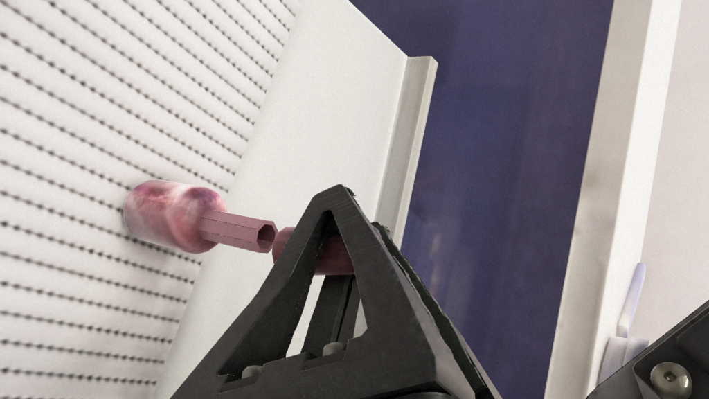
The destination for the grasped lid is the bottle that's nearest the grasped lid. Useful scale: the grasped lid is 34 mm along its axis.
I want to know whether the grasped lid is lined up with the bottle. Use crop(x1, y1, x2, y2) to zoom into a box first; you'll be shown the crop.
crop(200, 180, 360, 340)
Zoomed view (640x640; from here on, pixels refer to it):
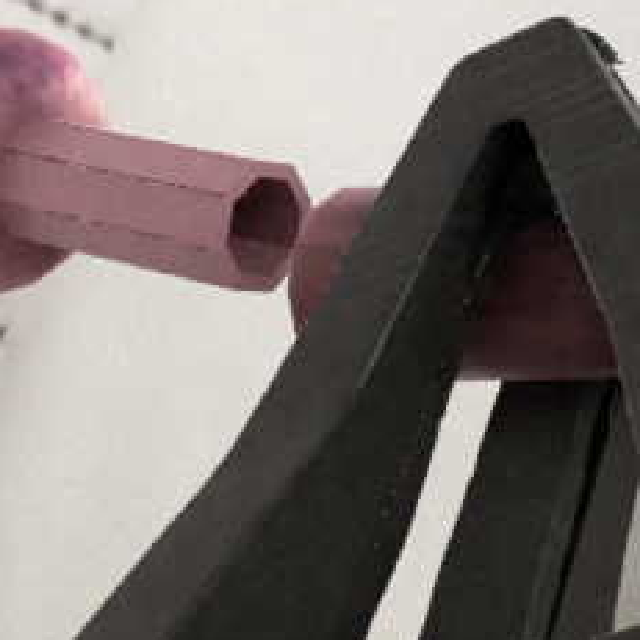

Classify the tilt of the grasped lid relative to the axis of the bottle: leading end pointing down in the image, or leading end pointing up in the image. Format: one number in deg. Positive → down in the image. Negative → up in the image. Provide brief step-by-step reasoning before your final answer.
Leading end at (347, 284)
20 mm back along its center line: (542, 280)
If it were straight, that would be at (539, 330)
The difference has a component of 49.8 px up in the image
At about 12.9 px/mm, that's 49.8 / 12.9 = 3.9 mm
Its rear end leans asin(3.9 / 20) = 11° that way, so its leading end points down in the image
So: 11

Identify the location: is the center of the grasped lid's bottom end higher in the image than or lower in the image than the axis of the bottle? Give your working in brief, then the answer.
Leading end at (347, 284), bottle at (264, 226)
Gap along the axis ≈ 13.5 mm
Pushed straight on, it lands at (231, 257)
Its miss has a component of 37.3 px down in the image
Scale that way ≈ 11.46 px/mm
Offset = 37.3 / 11.46 = 3.3 mm
So: lower

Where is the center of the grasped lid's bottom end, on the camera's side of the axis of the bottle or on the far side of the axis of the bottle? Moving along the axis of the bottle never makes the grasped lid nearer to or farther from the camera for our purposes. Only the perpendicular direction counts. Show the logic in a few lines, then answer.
Leading end at (347, 284), bottle at (264, 226)
Gap along the axis ≈ 13.5 mm
Pushed straight on, it lands at (231, 257)
Its miss has a component of 24.9 px towards the camera
Scale that way ≈ 7.86 px/mm
Offset = 24.9 / 7.86 = 3.2 mm
So: camera's side
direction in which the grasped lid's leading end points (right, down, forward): [-0.84, 0.07, 0.54]
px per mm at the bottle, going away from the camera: 7.7
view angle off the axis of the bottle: 47°
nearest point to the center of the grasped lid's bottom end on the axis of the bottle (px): (379, 252)
